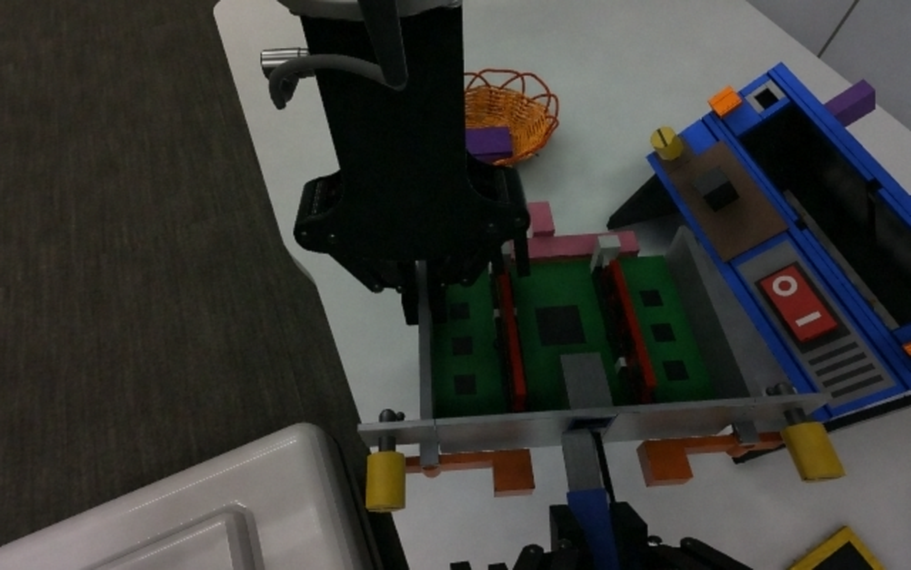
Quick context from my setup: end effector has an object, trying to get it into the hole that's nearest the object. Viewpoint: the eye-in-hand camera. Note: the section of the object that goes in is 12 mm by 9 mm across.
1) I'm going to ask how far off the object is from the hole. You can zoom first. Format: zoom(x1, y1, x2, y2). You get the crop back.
zoom(520, 340, 700, 520)
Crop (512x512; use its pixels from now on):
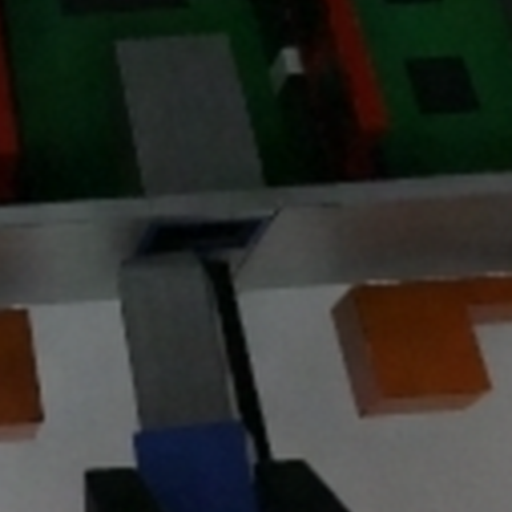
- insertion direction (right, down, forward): [-0.05, -0.82, 0.57]
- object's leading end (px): [161, 261]
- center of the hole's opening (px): [203, 237]
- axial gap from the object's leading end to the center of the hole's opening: 2.6 mm
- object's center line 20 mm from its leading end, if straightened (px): [190, 411]
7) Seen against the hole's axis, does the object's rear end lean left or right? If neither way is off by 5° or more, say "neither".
neither
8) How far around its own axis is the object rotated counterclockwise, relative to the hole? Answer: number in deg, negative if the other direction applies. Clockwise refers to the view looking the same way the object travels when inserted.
20
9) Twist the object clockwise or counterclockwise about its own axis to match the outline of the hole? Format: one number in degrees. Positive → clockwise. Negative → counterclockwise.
20
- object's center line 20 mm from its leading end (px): [188, 410]
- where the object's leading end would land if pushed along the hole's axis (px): [157, 242]
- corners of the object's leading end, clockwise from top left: [116, 258], [195, 246], [204, 263], [128, 275]
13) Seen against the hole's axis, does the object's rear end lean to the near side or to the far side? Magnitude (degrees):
1° to the near side
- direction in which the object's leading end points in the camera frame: [-0.04, -0.82, 0.58]
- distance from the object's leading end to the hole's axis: 6.3 mm
